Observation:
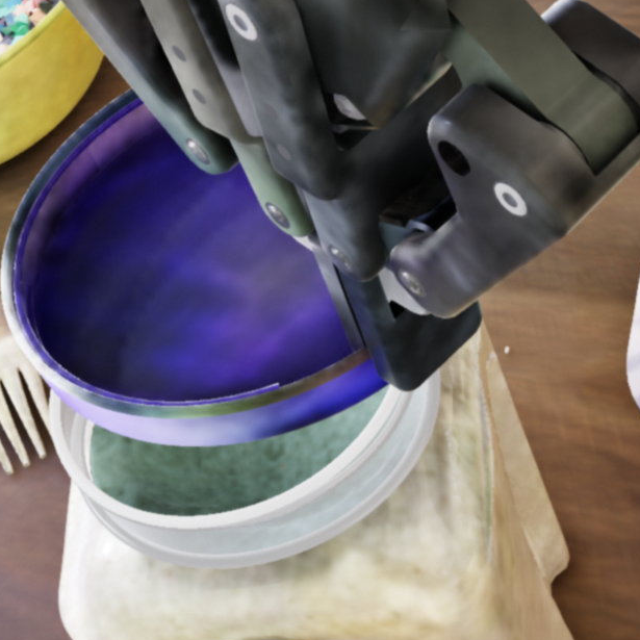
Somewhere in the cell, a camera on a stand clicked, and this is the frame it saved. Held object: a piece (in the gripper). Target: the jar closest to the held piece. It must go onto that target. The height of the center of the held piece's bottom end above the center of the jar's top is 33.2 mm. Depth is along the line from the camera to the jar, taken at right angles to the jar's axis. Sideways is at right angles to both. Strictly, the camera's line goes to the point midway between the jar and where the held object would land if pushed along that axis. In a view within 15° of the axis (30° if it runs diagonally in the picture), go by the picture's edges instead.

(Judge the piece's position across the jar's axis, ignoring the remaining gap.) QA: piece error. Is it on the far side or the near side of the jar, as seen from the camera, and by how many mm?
Near side, 8 mm
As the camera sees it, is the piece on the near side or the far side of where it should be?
the near side
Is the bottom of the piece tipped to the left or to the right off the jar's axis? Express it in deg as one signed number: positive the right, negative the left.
-1
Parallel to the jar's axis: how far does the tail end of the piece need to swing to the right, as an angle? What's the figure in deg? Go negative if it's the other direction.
-1
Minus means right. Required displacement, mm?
17 mm
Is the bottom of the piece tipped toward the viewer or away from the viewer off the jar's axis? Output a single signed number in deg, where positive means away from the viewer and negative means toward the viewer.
-1
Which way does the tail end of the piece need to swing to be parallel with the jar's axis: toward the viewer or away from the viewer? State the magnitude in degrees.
1° toward
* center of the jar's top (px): (224, 361)
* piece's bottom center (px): (257, 250)
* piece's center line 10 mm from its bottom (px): (242, 217)
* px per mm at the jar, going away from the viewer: 3.4
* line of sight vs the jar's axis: 43°
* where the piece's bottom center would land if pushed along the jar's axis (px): (306, 348)
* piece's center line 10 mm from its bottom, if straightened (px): (242, 218)
